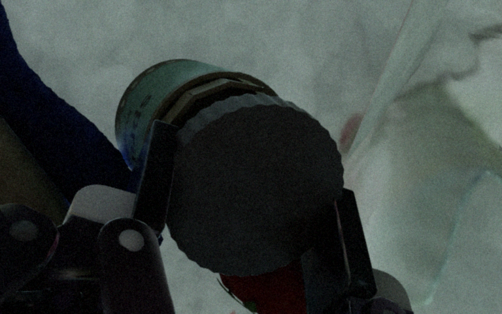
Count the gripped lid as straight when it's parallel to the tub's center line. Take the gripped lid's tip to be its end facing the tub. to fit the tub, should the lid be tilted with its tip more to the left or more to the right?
left

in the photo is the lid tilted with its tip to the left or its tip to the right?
right

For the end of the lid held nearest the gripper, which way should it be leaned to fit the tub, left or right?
right

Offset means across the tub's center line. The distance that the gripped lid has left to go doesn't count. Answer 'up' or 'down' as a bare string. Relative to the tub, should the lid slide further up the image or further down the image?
up

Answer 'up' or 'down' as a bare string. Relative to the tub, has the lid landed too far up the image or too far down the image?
down

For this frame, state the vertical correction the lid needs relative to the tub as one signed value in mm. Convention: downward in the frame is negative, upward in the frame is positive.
+4.8 mm

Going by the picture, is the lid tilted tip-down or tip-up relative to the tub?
tip-up

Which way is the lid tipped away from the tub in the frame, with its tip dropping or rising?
rising

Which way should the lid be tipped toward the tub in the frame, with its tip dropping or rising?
dropping

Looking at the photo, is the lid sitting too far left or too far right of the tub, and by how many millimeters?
Too far right, 1.1 mm
